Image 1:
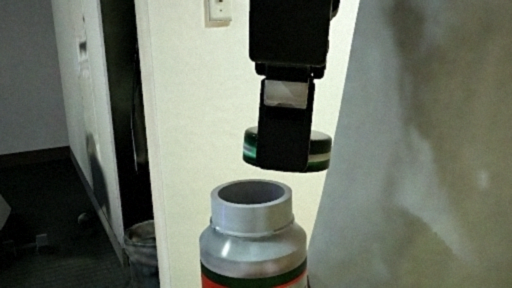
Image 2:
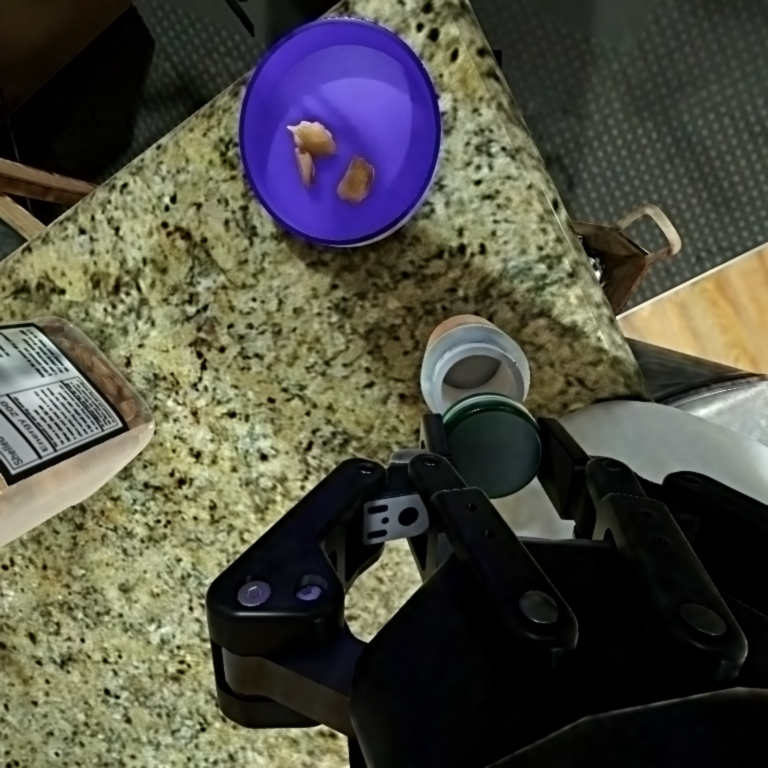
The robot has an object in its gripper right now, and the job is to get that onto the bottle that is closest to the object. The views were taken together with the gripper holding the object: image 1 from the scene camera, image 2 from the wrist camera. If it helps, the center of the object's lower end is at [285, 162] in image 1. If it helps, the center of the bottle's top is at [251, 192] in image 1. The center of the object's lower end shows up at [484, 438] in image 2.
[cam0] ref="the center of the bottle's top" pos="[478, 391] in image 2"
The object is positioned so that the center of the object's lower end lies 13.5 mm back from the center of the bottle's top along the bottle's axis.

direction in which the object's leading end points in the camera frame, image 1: [-0.08, 0.98, 0.18]
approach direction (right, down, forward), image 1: [0.03, 0.97, 0.26]
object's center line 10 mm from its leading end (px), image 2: [489, 450]
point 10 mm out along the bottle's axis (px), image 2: [480, 397]
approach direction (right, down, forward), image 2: [0.13, -0.22, 0.97]
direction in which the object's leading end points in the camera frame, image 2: [0.04, -0.33, 0.94]
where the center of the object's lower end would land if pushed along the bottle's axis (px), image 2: [481, 427]
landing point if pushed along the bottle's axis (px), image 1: [286, 190]

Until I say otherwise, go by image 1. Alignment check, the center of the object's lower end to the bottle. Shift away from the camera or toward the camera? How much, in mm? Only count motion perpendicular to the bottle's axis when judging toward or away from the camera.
toward, 1.2 mm

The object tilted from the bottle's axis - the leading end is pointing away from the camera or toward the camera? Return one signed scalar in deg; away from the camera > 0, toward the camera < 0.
-5

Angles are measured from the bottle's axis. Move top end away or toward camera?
toward

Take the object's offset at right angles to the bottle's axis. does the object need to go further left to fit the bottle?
yes

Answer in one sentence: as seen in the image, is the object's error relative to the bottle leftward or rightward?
Its error is rightward.

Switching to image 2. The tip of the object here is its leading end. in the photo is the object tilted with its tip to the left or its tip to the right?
left
